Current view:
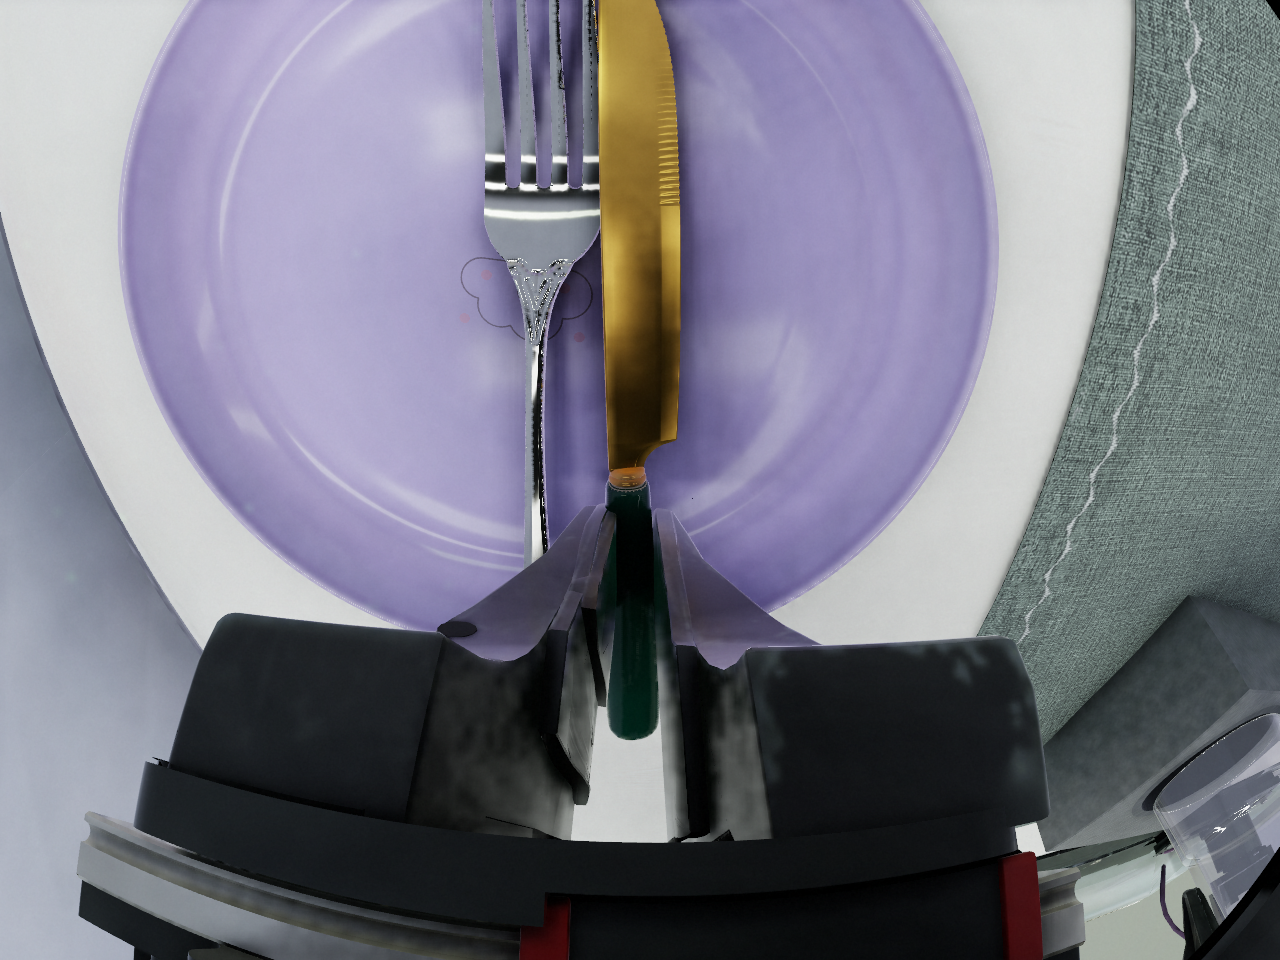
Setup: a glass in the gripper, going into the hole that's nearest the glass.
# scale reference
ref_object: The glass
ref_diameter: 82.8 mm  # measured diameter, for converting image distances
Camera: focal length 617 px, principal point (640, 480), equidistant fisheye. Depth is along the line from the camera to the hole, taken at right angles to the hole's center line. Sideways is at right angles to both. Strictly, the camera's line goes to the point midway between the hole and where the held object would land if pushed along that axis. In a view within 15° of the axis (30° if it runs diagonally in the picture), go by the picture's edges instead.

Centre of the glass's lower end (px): (1219, 766)
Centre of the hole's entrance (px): (1209, 766)
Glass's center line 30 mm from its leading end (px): (1241, 814)
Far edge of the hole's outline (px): (1216, 778)
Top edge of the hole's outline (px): (1273, 717)
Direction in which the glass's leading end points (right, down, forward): [0.07, -0.53, 0.84]
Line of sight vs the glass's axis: 74°
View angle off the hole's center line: 77°
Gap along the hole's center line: 3 mm
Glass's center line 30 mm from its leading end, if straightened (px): (1241, 814)
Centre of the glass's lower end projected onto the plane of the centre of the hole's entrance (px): (1216, 761)
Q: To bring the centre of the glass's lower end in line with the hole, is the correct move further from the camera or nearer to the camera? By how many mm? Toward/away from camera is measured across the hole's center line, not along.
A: Hard to tell from this view: probably between 4 mm nearer and 7 mm further. A closer look or another angle would help.
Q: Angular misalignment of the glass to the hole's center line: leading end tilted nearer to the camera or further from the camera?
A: Further
